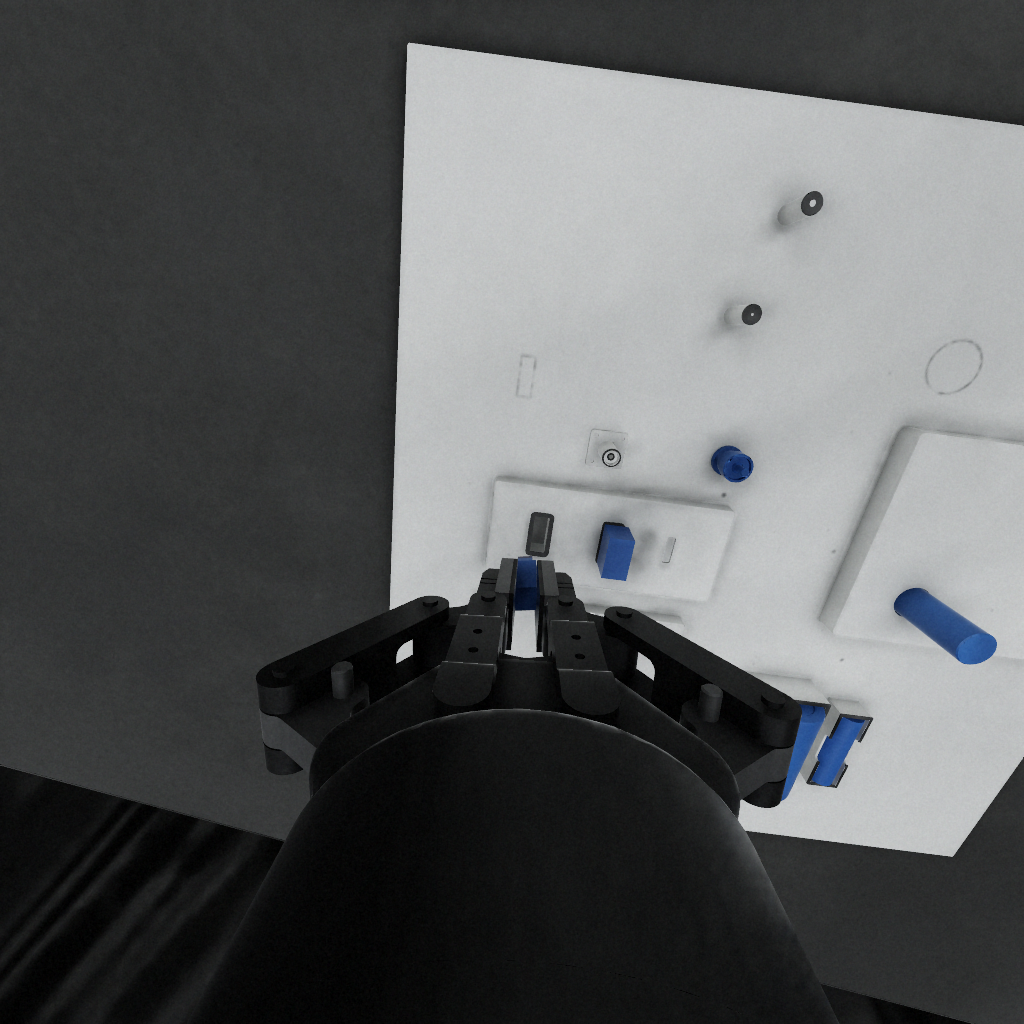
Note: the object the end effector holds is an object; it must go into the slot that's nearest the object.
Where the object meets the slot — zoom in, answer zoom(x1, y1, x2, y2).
zoom(440, 470, 620, 650)
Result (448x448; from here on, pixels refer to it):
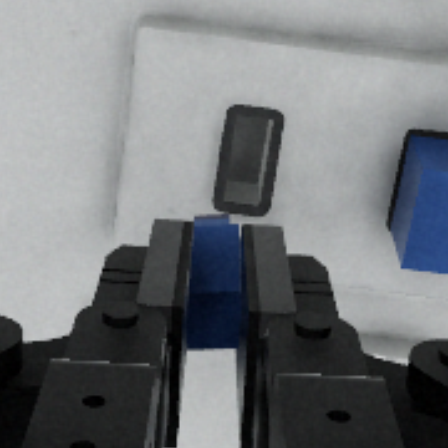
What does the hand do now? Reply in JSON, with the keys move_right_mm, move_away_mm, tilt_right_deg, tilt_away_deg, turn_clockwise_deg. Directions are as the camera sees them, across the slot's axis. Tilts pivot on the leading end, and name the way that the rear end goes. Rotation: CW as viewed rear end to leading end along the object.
{"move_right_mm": 6.4, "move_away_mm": -7.4, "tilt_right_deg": -1, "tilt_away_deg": 9, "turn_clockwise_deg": 11}
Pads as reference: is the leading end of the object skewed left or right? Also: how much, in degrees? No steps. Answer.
0°
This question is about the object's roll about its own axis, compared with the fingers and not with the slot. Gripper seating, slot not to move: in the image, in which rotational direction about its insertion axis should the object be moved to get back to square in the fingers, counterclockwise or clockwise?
Clockwise
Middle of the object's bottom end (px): [214, 261]
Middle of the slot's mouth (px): [248, 161]
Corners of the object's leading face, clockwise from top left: [193, 215], [230, 213], [234, 307], [199, 308]
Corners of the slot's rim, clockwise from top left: [236, 114], [274, 119], [259, 207], [222, 202]
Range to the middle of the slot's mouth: 23.3 cm
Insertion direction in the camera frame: [0.04, -0.36, 0.93]
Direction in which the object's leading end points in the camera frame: [0.03, -0.22, 0.98]
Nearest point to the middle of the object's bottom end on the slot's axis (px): [250, 225]
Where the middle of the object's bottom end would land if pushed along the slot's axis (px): [216, 195]
